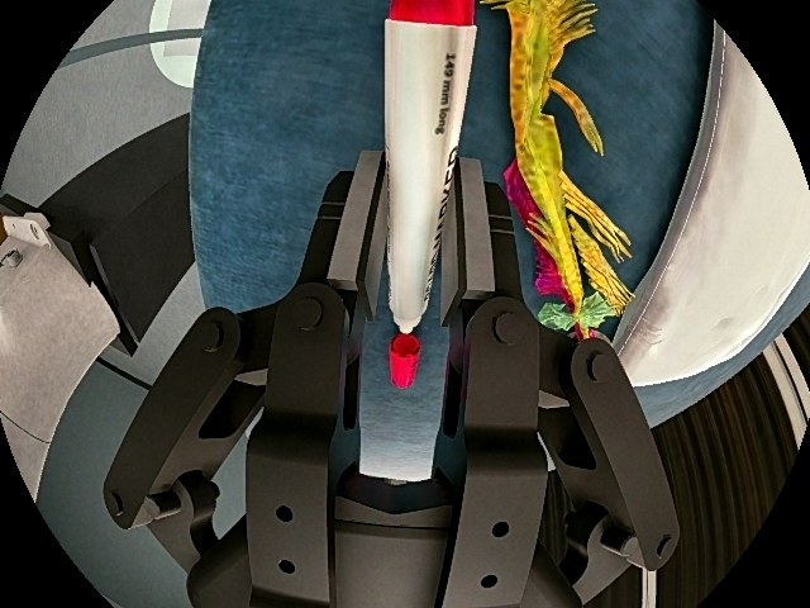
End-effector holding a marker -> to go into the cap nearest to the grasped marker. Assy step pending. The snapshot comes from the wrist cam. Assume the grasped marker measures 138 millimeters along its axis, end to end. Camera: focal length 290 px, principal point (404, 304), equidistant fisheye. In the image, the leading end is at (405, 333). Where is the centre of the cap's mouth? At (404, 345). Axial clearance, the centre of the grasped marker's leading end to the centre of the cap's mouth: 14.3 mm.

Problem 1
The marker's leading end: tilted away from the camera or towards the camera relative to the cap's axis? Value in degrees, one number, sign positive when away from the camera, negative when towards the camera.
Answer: 14

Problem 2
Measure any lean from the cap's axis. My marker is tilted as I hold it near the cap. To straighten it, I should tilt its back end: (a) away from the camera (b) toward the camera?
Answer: a

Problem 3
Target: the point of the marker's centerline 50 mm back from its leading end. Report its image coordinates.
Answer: (410, 277)

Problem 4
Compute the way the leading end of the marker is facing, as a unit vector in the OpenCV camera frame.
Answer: [-0.03, 0.48, 0.87]

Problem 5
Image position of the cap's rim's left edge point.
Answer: (393, 344)

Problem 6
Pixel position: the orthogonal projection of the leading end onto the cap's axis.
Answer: (406, 329)

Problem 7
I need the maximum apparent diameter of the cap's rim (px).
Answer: 23 px

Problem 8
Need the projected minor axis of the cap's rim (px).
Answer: 19 px

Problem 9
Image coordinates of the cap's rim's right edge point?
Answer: (416, 346)

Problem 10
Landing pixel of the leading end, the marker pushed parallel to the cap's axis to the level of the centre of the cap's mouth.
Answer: (404, 349)

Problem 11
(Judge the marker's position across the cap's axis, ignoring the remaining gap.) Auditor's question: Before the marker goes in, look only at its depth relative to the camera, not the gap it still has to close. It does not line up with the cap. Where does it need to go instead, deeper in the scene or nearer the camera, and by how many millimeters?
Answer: Deeper in the scene, 2.8 mm
